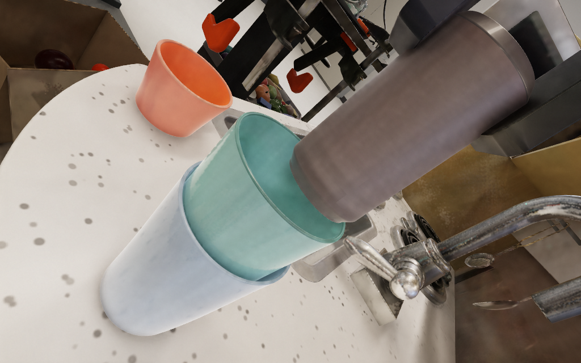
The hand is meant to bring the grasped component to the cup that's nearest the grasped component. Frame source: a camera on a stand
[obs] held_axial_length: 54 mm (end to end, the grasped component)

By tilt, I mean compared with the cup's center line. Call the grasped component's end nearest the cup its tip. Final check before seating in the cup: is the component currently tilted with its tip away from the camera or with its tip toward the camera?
It is tilted with its tip 4° toward the camera.
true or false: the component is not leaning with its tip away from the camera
true
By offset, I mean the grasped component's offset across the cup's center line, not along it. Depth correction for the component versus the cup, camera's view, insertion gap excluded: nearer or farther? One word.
farther
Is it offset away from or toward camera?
Toward
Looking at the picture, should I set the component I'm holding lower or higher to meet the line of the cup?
higher
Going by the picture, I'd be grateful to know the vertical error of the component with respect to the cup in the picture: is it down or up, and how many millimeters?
Down, 7.5 mm
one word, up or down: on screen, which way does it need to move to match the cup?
up
